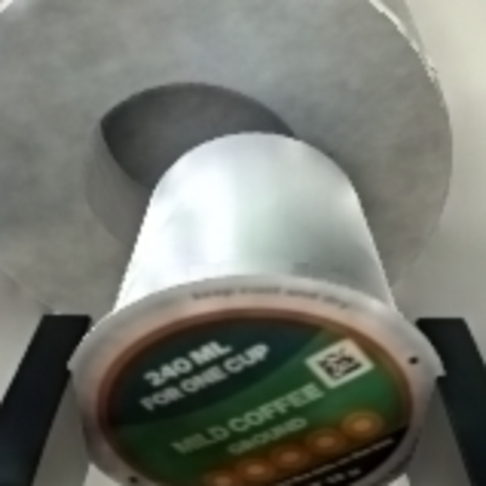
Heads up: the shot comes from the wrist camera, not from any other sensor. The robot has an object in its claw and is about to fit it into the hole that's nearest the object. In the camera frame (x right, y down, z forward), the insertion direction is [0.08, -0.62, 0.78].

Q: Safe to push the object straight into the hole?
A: Not yet. Tilt the object's tail end 2° farther from the camera, pivoting on its leading end. Move the object 11.1 mm left. Then slide it straight in.
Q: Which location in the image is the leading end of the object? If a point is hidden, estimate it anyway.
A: (254, 217)
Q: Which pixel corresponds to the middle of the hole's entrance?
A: (193, 183)
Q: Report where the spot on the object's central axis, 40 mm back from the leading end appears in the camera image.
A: (254, 396)
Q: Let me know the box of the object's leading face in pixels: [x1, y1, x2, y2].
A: [152, 129, 356, 293]
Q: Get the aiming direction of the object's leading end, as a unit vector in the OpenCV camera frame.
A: [0.07, -0.59, 0.81]
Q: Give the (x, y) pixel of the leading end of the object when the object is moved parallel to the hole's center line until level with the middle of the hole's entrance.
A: (254, 188)
